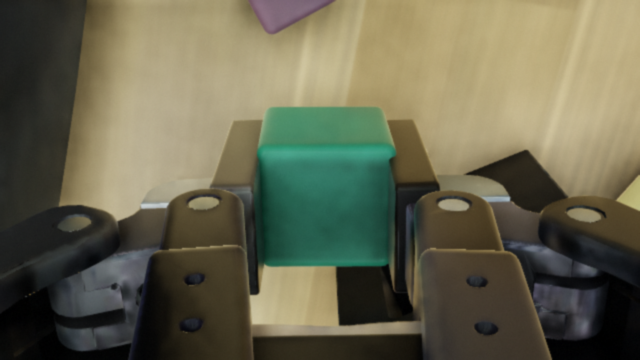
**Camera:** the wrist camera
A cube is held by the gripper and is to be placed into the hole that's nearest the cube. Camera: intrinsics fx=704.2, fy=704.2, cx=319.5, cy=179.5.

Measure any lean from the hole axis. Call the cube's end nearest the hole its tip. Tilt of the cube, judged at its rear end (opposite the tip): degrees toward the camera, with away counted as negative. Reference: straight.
5°
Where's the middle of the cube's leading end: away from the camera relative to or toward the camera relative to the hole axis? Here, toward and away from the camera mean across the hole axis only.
toward
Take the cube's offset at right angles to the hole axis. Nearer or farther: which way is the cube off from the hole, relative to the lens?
Nearer
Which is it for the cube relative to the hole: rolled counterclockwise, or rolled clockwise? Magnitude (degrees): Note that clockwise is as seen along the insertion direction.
0 deg
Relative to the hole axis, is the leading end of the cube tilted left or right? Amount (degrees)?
23 deg left
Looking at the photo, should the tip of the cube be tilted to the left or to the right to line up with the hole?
To the right.
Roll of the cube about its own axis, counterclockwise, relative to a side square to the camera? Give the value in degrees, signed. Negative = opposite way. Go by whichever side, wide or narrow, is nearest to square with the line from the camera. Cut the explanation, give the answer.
+1
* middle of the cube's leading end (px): [325, 238]
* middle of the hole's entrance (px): [441, 265]
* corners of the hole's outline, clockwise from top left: [377, 258], [486, 216], [517, 272], [389, 321]
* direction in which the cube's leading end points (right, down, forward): [0.00, 0.91, 0.40]
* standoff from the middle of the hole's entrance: 18.5 mm
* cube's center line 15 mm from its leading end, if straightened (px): [295, 178]
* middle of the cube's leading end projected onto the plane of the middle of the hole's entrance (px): [358, 308]
